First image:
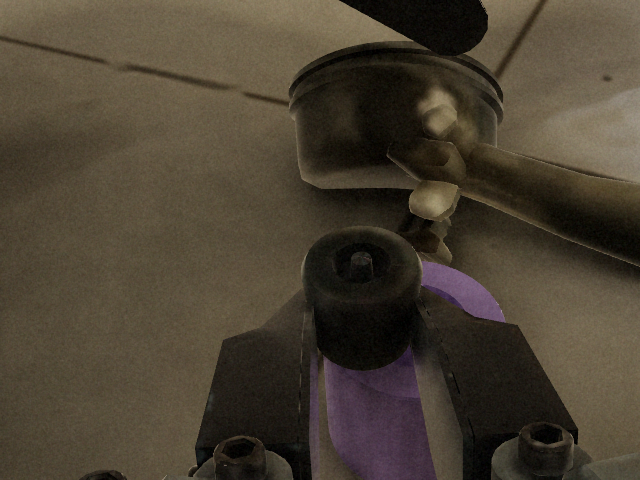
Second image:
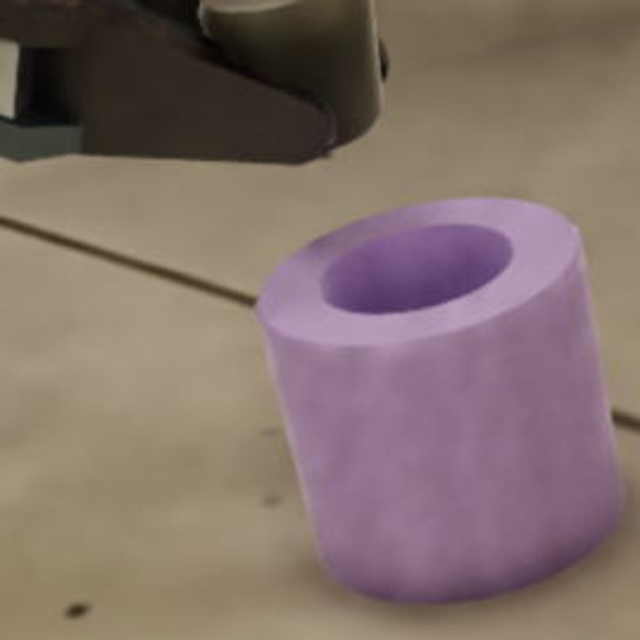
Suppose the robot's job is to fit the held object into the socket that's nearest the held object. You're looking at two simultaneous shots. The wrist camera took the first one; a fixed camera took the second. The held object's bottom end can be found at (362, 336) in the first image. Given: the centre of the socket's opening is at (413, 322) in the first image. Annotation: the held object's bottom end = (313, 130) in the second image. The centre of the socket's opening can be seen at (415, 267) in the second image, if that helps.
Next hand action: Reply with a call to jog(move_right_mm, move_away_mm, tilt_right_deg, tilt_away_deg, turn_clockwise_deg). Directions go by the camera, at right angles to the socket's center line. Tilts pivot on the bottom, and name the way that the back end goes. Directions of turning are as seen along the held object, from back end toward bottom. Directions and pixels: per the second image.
jog(8.2, -16.6, 0, 0, 0)

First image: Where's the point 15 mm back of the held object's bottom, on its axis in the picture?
(361, 278)

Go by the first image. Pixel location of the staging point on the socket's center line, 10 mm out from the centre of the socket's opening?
(415, 289)

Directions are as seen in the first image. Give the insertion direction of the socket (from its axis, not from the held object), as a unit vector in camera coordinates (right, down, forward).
[0.05, 0.74, 0.67]

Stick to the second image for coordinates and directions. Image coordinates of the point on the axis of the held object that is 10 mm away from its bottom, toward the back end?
(296, 52)

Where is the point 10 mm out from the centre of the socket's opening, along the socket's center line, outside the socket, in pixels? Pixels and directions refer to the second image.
(398, 190)

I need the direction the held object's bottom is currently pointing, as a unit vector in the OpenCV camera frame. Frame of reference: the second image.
[0.24, 0.83, 0.50]

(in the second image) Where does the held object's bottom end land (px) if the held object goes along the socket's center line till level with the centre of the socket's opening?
(336, 230)

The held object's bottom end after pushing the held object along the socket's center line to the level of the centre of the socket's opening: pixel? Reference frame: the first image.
(363, 381)

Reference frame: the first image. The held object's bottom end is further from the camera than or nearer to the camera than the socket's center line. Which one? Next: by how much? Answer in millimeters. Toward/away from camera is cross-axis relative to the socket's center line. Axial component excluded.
16 mm nearer

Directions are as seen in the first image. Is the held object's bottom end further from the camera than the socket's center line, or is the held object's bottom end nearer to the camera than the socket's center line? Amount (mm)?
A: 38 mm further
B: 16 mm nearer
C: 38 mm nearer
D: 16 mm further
B
